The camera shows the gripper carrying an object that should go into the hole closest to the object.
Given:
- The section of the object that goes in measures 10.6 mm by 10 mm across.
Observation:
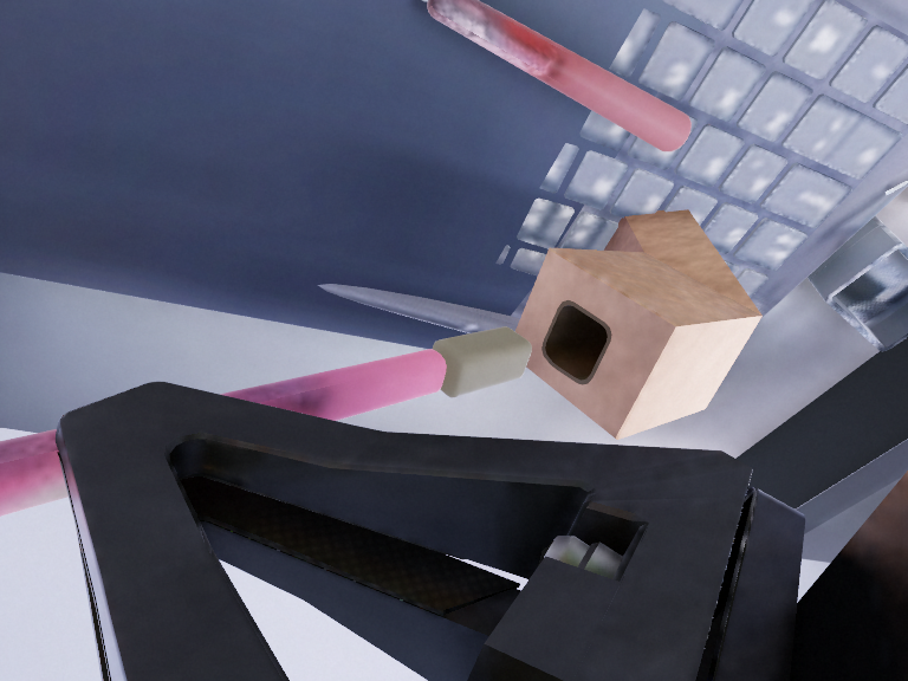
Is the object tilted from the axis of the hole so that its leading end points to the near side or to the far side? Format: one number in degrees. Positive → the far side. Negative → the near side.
0
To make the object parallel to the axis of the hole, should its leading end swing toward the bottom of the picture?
Yes
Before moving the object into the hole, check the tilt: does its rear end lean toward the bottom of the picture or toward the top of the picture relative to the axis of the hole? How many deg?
Down, 5°
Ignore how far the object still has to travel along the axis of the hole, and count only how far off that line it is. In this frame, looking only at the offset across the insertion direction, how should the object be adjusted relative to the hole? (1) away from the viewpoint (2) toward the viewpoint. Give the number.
2
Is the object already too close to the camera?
No
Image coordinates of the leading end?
[513, 351]
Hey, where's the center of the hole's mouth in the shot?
[574, 343]
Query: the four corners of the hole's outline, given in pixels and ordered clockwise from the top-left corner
[564, 300], [611, 331], [584, 386], [541, 353]
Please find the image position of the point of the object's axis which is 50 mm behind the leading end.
[328, 400]
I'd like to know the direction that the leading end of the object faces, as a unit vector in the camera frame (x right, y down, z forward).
[0.72, -0.16, 0.68]
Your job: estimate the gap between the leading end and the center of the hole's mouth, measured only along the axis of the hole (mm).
19 mm
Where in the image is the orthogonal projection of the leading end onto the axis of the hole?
[524, 349]
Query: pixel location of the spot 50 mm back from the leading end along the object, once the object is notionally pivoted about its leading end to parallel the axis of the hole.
[324, 377]
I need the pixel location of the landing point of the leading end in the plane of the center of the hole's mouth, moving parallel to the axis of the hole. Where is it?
[564, 345]
